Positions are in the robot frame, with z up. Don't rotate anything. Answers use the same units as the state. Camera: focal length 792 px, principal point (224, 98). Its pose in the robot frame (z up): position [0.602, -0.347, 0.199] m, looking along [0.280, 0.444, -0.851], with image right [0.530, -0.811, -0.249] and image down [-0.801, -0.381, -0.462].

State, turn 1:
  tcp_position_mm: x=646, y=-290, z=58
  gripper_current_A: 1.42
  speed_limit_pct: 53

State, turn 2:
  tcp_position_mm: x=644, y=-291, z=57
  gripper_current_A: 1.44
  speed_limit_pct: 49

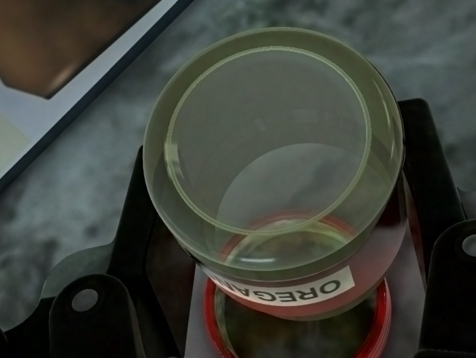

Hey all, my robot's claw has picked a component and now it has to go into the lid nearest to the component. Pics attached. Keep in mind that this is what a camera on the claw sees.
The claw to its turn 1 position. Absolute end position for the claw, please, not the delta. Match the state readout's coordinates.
x=646, y=-290, z=58

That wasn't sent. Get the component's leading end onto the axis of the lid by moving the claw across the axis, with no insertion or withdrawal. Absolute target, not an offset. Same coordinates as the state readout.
x=633, y=-290, z=57

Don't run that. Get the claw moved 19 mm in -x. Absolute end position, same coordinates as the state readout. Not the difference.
x=625, y=-291, z=57
